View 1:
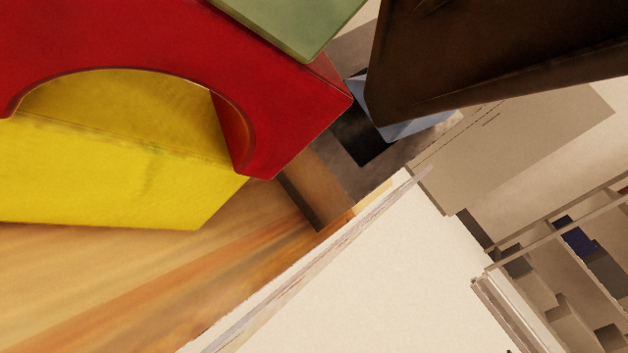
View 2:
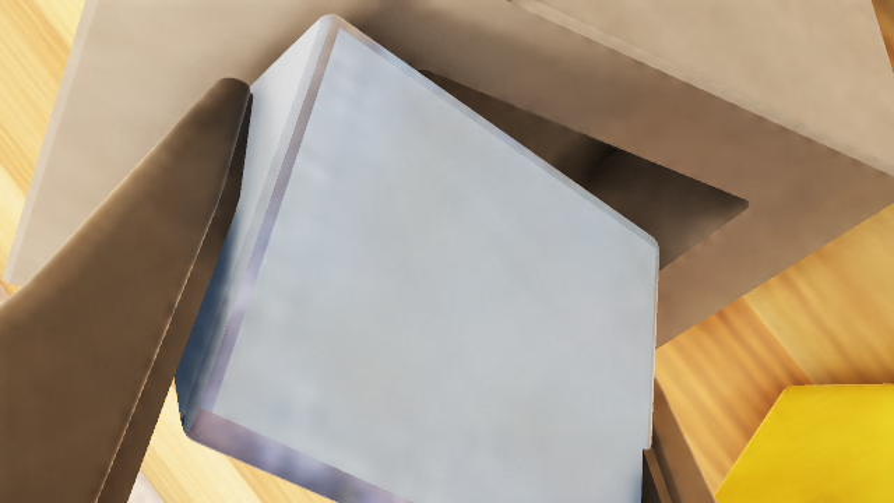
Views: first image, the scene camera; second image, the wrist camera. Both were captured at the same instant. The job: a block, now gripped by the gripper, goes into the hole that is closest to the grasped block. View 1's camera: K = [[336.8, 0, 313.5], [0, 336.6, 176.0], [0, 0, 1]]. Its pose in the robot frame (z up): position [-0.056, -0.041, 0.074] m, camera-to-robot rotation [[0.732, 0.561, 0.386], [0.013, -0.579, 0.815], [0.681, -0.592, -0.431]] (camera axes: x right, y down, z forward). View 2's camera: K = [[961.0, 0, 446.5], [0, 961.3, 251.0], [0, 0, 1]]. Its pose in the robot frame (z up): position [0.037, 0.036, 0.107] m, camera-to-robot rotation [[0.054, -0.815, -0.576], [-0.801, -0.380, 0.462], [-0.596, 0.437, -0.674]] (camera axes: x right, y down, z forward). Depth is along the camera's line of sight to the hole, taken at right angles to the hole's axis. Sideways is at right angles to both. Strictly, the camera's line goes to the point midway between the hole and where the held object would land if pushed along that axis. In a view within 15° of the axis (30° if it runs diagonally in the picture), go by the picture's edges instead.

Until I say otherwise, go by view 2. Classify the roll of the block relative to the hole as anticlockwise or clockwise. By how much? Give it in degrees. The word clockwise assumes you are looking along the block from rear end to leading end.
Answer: clockwise, 10 deg
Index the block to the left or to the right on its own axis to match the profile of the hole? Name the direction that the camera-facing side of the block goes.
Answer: left
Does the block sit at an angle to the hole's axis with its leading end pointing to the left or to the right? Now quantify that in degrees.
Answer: right, 9 deg
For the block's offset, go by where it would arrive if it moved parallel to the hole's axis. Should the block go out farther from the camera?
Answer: Yes
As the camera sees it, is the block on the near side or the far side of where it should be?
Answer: the near side
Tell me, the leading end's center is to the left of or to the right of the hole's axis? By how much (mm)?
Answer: left, 8 mm
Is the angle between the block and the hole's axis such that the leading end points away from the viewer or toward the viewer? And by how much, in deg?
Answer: 0 deg
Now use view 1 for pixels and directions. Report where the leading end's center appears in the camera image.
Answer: (394, 102)
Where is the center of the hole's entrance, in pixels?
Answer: (364, 114)
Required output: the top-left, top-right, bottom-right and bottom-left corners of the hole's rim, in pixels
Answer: (306, 101), (367, 66), (418, 125), (360, 168)
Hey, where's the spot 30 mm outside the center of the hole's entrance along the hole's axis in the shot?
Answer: (405, 59)
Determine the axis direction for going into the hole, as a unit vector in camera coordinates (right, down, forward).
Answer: [-0.24, 0.34, 0.91]
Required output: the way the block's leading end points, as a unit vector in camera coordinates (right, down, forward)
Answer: [-0.30, 0.45, 0.84]
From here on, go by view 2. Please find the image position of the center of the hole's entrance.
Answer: (496, 236)
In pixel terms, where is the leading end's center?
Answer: (394, 207)
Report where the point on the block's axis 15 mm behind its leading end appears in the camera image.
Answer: (347, 381)
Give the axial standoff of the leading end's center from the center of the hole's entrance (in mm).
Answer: 3 mm
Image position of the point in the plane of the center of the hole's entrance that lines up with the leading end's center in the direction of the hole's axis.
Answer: (396, 175)
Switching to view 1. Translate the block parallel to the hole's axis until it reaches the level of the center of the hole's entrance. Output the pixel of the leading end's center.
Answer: (390, 107)
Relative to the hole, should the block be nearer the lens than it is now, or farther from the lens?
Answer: Nearer
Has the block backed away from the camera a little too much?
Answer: Yes
